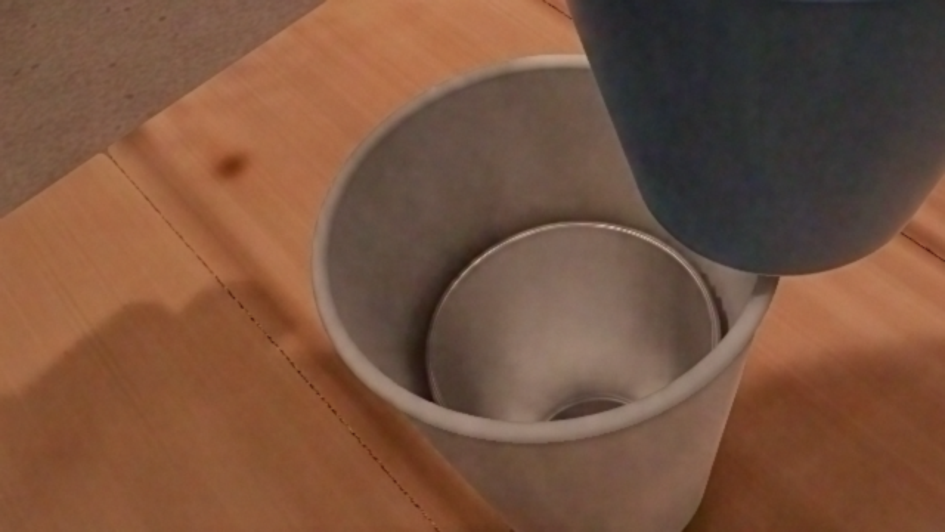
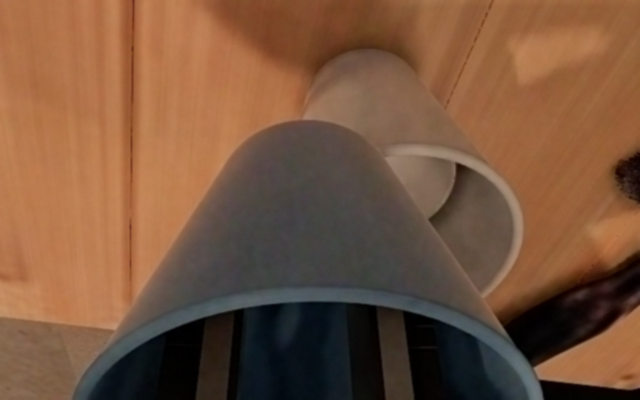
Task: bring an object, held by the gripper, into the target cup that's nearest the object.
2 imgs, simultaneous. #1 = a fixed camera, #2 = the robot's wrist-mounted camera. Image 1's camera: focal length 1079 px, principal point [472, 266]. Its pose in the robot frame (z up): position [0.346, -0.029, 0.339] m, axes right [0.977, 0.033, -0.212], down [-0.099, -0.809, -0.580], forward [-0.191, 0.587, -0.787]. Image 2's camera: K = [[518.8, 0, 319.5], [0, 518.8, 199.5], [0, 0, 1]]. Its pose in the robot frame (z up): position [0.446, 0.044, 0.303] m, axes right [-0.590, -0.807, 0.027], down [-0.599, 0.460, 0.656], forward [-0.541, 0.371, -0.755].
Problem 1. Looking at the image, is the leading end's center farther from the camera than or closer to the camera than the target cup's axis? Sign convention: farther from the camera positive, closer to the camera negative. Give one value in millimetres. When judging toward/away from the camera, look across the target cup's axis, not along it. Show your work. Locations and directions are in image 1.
Image 1: leading end at [776, 164], target cup at [537, 221]
Image 2: leading end at [306, 191], target cup at [391, 256]
Let g be the gap along the axis, d the offset away from image 1's camera, and s the offset to the right in image 1
s ≈ 45.3 mm
In image 1 it looks -1.4 mm out along the axis: 0.63 g + 0.76 d - 0.13 s = -1.4
In image 2 it looks -21.7 mm across the axis (right is positive): -0.9 d - 0.44 s = -21.7
Solving: g = 4.8 mm, d = 2.0 mm
=> 2.0
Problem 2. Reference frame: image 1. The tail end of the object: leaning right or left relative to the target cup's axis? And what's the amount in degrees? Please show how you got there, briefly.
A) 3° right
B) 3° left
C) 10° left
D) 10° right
Leading end at [776, 164]
30 mm back along its center line: [789, 47]
If it were straight, that would be at [777, 43]
The difference has a component of 11.1 px right
At about 6.43 px/mm, that's 11.1 / 6.43 = 1.7 mm
Its tail end leans asin(1.7 / 30) = 3° that way, so its leading end points left
=> A
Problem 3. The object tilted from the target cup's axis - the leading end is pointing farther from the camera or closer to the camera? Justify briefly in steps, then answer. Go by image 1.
Leading end at [776, 164]
30 mm back along its center line: [789, 47]
If it were straight, that would be at [777, 43]
The difference has a component of 5.5 px closer to the camera
At about 4.36 px/mm, that's 5.5 / 4.36 = 1.3 mm
Its tail end leans asin(1.3 / 30) = 2° that way, so its leading end points farther from the camera
=> farther
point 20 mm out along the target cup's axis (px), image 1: [518, 152]
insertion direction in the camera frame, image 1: [0.21, 0.58, 0.79]
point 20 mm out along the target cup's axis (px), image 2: [399, 301]
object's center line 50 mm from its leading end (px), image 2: [307, 321]
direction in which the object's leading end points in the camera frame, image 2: [-0.02, -0.60, 0.80]
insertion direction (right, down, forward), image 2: [-0.03, -0.66, 0.75]
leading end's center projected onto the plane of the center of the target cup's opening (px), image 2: [306, 181]
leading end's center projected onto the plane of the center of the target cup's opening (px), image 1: [775, 181]
